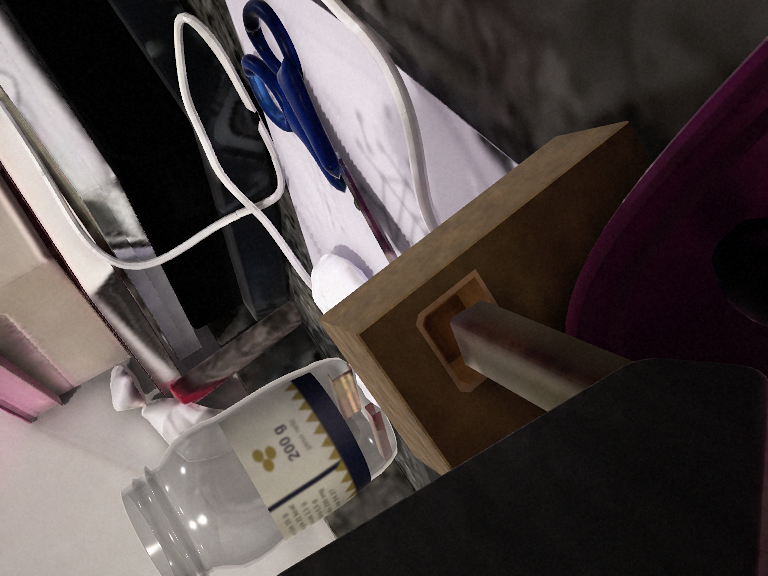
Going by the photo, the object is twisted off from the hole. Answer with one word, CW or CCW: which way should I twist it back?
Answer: CCW
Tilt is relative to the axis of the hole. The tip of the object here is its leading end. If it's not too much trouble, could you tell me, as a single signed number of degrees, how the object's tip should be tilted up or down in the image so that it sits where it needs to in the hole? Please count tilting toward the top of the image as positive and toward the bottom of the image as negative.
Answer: -6°
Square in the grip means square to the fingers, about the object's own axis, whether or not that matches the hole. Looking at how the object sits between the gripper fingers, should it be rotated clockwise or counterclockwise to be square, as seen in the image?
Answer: Counterclockwise
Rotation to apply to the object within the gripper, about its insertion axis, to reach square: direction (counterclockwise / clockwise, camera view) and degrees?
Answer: counterclockwise, 8°
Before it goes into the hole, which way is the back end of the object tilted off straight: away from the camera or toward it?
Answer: The back end is tilted 6° away from the camera.
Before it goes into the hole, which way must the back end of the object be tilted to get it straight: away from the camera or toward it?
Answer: The back end must be tilted 6° toward the camera.
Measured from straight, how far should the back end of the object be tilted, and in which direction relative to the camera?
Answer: 6°, toward the camera
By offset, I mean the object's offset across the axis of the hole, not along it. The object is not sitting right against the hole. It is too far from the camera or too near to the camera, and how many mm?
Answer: Too near to the camera, by 6.7 mm.
